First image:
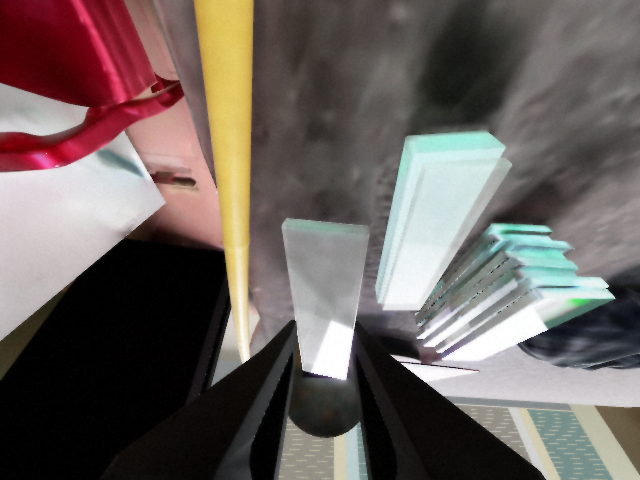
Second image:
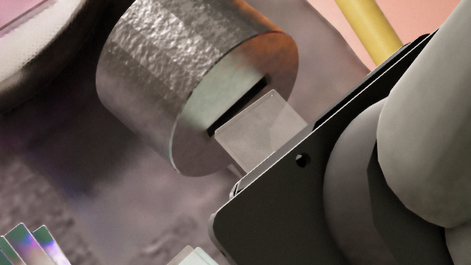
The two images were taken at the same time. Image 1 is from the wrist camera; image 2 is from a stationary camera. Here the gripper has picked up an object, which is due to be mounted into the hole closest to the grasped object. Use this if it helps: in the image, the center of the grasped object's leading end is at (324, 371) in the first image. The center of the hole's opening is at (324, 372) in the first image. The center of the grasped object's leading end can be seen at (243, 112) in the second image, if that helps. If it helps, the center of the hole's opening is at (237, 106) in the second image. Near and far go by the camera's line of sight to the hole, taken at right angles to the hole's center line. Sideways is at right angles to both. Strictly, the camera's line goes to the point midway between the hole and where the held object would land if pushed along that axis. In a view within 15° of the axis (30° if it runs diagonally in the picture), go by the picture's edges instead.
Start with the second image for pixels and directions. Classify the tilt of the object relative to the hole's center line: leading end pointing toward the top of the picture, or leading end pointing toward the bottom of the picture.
Up

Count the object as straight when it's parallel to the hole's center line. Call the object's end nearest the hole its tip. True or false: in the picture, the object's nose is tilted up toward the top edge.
True

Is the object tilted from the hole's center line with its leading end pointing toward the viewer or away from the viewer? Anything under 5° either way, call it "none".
Toward

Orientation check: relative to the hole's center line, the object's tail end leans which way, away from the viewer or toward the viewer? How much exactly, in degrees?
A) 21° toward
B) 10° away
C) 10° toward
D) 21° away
B

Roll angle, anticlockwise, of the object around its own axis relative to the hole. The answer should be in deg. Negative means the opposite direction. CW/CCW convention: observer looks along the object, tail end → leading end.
-9

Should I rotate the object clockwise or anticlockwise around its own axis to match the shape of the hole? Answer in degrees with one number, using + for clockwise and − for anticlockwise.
-9

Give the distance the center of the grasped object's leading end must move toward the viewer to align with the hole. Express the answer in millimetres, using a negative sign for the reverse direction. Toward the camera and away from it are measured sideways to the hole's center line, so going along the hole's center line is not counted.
-0.3
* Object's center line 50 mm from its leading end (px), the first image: (324, 332)
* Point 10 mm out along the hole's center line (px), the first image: (323, 369)
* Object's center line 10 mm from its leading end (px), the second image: (261, 131)
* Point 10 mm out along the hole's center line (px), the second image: (255, 122)
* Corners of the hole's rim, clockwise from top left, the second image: (206, 129), (264, 75), (267, 84), (209, 138)
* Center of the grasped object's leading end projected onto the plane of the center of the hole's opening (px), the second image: (236, 106)
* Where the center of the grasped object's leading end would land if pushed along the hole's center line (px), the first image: (325, 372)
